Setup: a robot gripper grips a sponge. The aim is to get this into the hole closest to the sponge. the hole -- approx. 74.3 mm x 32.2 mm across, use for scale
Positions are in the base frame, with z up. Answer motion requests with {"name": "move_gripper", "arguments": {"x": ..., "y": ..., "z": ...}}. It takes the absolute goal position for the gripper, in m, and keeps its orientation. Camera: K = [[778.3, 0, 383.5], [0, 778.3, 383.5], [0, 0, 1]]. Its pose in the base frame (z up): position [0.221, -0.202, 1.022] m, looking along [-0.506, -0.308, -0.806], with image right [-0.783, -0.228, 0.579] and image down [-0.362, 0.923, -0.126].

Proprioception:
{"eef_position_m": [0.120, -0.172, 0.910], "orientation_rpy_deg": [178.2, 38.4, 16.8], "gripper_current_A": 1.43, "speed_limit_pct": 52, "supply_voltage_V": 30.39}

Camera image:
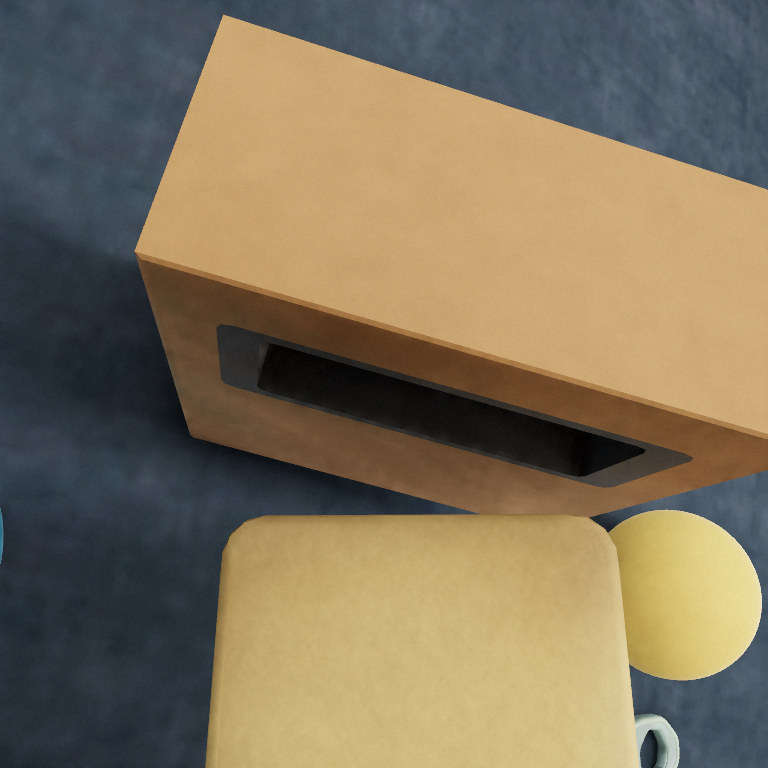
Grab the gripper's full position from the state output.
[0.120, -0.172, 0.910]

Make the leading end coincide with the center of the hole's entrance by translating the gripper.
{"name": "move_gripper", "arguments": {"x": 0.122, "y": -0.194, "z": 0.912}}
